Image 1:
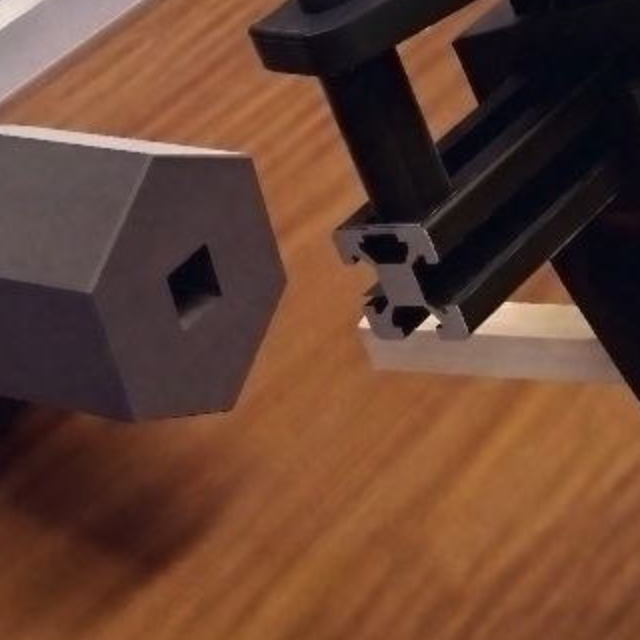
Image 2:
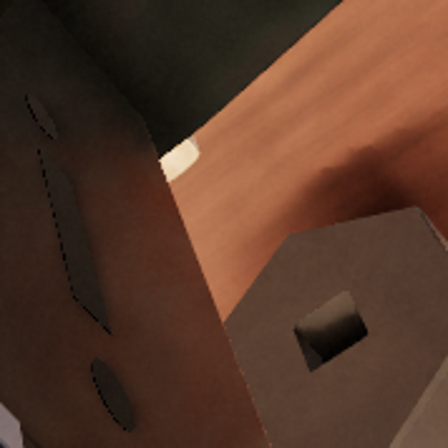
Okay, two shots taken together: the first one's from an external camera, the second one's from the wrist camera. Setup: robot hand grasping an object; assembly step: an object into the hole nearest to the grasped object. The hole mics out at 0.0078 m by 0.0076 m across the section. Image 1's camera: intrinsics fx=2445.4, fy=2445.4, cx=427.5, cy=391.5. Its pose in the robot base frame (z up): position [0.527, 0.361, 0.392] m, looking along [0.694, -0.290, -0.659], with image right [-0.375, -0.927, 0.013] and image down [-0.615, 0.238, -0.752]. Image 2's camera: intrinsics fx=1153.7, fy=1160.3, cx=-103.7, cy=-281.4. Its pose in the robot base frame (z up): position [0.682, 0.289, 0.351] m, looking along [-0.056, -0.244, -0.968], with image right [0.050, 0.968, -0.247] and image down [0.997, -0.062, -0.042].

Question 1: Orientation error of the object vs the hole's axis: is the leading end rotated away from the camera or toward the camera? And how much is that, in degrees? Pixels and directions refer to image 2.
away, 7.6°

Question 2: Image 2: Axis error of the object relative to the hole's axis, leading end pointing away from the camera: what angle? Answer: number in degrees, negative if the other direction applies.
+7.6

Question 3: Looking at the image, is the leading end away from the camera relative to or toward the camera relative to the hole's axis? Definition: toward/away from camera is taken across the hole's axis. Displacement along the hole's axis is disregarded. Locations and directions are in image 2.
away

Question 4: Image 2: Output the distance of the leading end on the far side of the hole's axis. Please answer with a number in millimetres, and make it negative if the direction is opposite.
+3.5

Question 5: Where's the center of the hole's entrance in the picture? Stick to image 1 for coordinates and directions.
(194, 287)

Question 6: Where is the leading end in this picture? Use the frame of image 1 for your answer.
(375, 333)

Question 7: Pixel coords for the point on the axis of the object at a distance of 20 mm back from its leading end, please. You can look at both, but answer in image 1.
(517, 338)

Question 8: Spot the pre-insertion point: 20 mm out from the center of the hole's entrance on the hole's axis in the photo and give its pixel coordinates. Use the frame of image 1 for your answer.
(329, 309)

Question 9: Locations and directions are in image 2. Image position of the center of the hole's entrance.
(329, 329)

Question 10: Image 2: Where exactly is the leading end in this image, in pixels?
(176, 158)

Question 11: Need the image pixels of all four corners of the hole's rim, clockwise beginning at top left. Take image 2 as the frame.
(291, 325), (347, 288), (369, 334), (310, 373)

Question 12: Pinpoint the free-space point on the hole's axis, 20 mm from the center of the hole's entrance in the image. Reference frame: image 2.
(217, 198)

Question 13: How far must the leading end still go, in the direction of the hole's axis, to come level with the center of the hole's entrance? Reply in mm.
24.7 mm

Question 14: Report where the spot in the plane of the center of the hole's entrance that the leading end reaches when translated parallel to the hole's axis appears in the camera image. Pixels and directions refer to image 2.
(310, 316)

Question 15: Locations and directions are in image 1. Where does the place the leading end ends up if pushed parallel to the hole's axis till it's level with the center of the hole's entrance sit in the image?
(209, 304)
